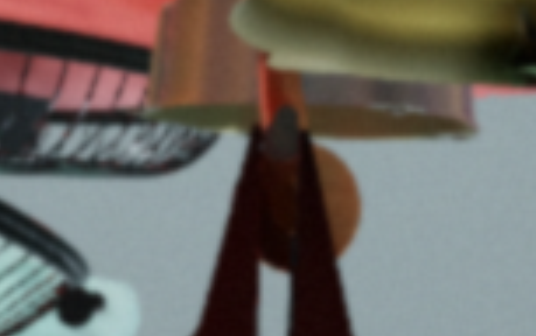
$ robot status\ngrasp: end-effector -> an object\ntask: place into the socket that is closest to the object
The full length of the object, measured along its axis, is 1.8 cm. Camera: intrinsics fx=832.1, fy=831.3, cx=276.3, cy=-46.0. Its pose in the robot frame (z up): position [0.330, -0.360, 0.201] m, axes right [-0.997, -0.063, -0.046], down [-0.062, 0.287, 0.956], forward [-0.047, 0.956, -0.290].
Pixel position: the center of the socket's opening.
[297, 205]
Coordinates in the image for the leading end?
[281, 143]
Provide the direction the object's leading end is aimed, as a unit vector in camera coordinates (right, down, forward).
[-0.03, 0.40, 0.92]
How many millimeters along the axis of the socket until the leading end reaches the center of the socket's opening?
Hard to tell when looking along the axis: probably 0 to 3 mm. A side view would settle it.
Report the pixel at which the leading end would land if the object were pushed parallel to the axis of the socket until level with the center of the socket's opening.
[281, 143]
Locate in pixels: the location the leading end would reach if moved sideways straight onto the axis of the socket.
[298, 205]
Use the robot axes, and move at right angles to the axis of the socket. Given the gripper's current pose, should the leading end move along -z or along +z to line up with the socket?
+z
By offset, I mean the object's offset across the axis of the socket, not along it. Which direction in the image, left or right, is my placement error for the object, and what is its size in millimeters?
Left, 2.4 mm
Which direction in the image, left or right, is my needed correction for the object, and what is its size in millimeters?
Right, 2.4 mm
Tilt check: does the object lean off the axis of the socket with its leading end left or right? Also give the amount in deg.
right, 2 degrees
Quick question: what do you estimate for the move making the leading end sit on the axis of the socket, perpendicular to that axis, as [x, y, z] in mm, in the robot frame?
[-2.9, 0.0, 9.1]
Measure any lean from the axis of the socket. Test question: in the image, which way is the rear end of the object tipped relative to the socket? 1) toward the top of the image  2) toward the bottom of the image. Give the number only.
1
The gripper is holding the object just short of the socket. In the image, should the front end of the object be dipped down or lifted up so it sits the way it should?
up
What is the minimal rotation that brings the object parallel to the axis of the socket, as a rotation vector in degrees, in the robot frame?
[-7, 0, -2]
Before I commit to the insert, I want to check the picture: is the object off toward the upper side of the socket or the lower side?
It's off toward the upper side in the picture.
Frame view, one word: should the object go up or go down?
down
